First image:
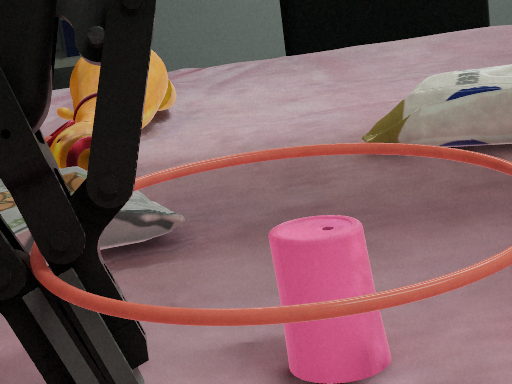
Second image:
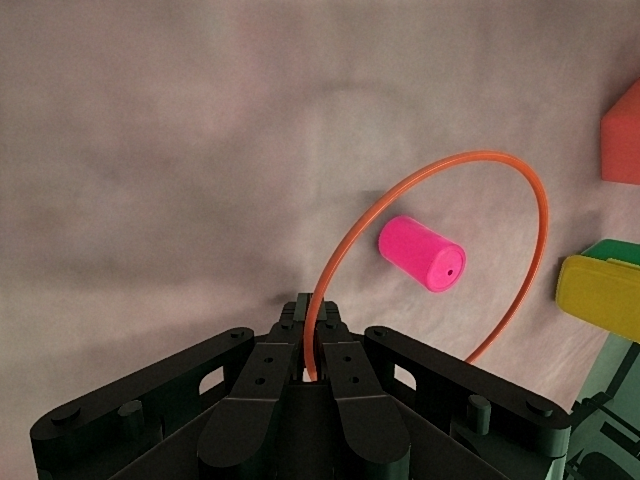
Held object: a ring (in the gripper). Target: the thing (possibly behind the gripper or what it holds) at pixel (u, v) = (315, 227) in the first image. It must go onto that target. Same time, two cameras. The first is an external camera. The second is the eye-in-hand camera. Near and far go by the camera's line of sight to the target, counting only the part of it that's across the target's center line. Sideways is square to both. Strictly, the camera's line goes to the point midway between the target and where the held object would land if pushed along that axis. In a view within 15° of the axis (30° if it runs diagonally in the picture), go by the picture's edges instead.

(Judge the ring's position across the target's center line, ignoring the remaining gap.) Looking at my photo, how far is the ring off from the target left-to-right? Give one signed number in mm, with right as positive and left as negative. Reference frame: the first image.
-6 mm

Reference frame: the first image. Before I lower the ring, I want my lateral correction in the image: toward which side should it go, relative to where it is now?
The right.

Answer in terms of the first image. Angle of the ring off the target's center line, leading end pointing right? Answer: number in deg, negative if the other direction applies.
-1

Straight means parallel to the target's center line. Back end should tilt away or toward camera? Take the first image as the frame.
away

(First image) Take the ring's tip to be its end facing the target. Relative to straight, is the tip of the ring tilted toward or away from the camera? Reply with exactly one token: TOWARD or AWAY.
AWAY

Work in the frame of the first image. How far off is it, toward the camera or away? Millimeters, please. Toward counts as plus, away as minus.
+14 mm

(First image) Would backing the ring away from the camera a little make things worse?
No

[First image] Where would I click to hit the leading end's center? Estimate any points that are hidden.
x=291, y=222

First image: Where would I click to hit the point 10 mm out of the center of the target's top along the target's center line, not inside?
x=311, y=194

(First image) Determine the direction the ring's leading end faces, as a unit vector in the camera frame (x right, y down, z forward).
[0.11, 0.95, 0.28]

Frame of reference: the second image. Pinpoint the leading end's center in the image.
x=437, y=300

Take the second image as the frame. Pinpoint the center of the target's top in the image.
x=446, y=269

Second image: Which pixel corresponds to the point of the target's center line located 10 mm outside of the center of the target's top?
x=462, y=278

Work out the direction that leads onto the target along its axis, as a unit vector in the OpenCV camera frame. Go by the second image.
[-0.39, -0.35, 0.85]

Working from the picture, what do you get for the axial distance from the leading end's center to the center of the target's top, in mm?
6 mm

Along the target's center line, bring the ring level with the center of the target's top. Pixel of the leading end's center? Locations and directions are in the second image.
x=429, y=294

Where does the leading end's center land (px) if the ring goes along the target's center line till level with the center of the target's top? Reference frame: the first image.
x=294, y=243

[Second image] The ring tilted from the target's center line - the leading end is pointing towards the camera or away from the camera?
towards

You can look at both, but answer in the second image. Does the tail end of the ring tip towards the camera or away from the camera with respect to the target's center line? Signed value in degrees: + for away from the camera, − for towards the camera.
2
